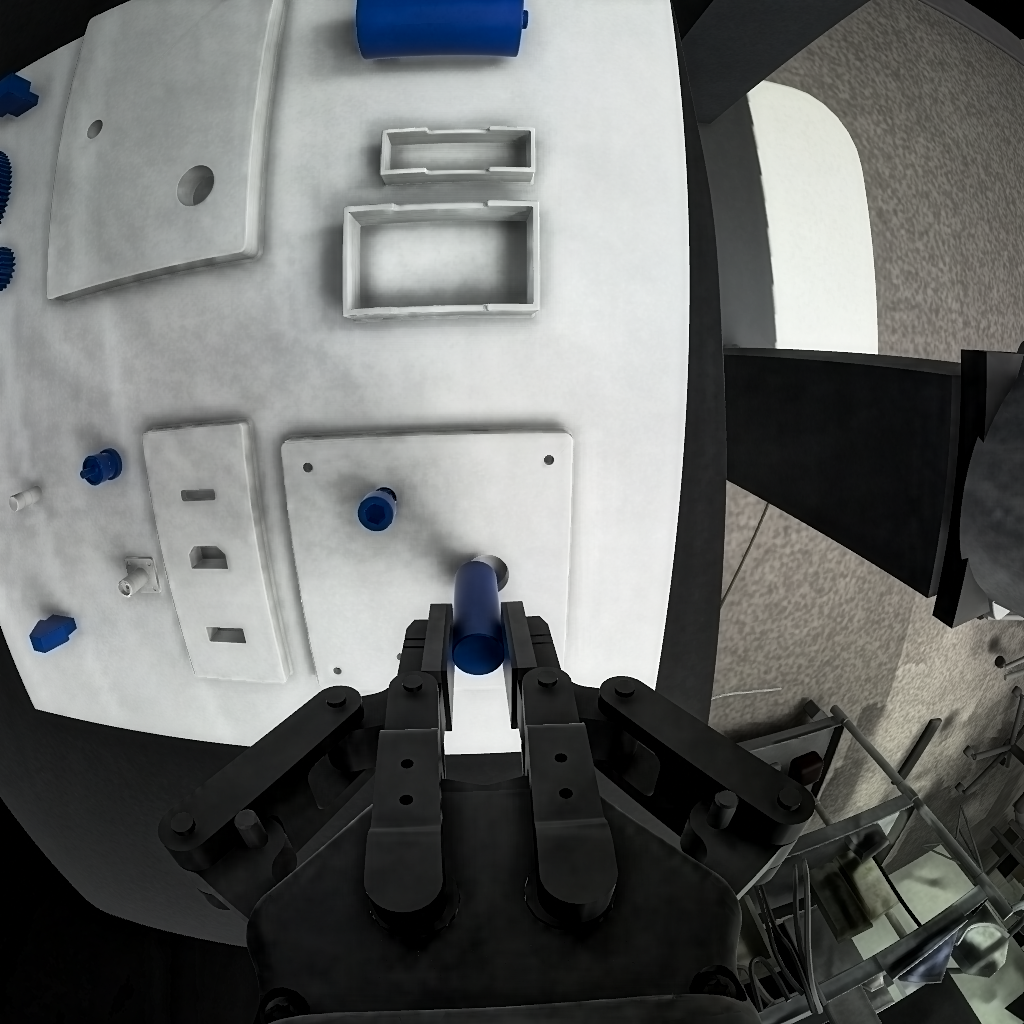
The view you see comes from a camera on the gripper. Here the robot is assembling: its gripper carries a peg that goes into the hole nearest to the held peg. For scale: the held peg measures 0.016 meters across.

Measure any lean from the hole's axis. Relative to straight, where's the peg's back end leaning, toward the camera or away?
It's leaning away from the camera.
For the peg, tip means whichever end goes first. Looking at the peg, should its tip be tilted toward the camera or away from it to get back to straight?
away
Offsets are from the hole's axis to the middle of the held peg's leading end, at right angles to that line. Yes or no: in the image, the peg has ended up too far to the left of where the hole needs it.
Yes
